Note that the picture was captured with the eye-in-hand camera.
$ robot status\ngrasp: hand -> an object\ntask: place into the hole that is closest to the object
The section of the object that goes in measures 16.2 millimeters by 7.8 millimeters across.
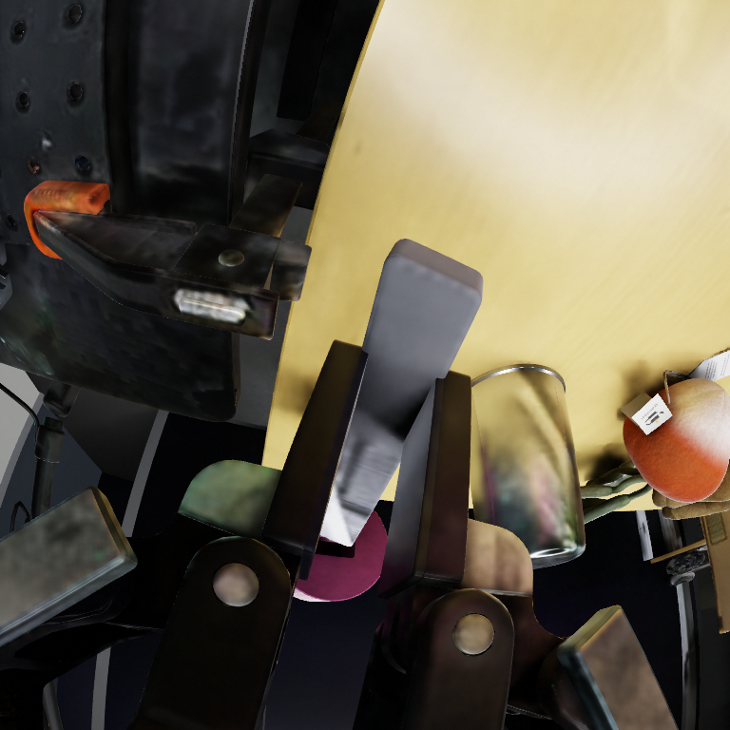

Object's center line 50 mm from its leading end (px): (357, 484)
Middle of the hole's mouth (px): (332, 543)
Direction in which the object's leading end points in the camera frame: [-0.19, 0.68, 0.71]
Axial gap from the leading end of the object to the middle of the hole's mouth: 1.0 mm
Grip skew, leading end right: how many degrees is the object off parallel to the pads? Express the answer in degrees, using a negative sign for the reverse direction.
0
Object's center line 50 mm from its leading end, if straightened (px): (372, 501)
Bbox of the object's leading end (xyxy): [315, 518, 356, 548]
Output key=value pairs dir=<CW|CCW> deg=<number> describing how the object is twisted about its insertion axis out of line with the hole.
dir=CW deg=16
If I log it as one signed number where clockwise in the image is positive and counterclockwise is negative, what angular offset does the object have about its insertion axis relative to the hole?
16°
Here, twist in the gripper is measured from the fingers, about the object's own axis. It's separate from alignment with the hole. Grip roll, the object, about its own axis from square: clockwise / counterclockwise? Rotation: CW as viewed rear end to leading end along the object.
Clockwise
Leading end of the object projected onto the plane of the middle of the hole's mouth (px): (335, 533)
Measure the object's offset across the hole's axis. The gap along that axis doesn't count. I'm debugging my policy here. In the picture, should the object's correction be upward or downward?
Downward
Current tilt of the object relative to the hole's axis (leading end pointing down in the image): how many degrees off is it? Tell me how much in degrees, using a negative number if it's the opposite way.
6
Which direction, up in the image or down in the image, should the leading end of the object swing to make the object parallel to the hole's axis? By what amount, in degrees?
Up, 6°
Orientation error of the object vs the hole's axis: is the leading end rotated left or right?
Right
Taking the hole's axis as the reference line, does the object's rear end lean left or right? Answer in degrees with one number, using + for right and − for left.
-5
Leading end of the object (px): (336, 533)
